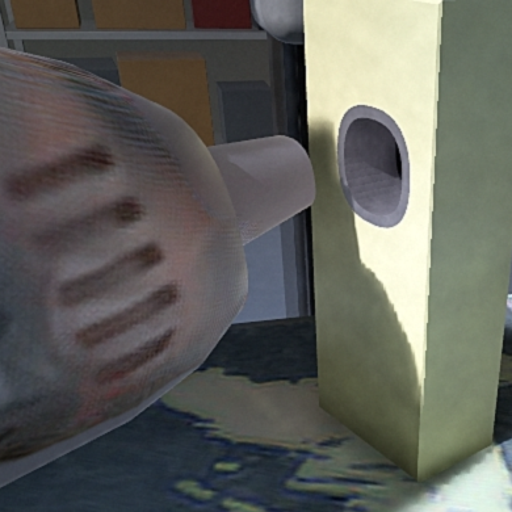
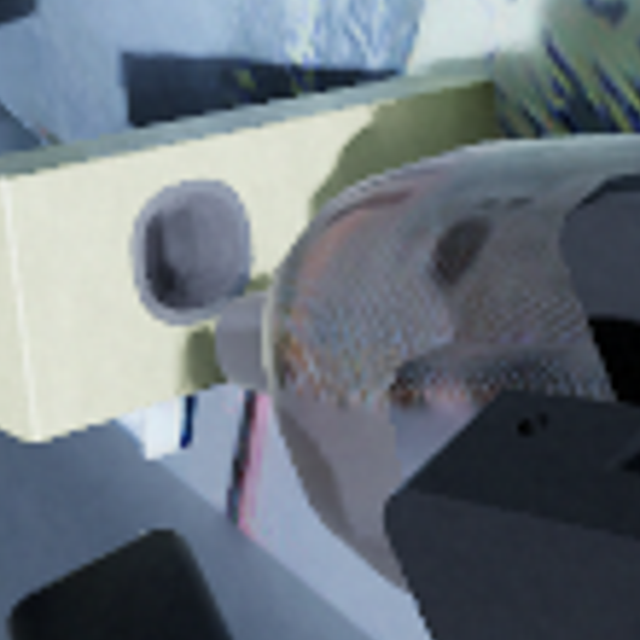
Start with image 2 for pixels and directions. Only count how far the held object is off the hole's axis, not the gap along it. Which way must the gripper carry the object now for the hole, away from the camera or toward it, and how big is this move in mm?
Toward the camera, 8.7 mm.
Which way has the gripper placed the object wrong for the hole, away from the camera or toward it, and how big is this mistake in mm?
Away from the camera, 8.7 mm.
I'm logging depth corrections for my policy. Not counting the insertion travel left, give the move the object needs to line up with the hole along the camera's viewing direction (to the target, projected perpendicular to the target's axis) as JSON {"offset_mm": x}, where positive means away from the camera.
{"offset_mm": -8.7}
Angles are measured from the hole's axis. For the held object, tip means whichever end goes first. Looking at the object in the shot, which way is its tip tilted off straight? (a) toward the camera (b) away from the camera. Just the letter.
a
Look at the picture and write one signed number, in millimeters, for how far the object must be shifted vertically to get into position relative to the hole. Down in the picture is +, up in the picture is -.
-12.8 mm
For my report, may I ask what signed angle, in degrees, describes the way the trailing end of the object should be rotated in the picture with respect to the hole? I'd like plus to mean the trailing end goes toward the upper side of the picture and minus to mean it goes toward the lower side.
-7°
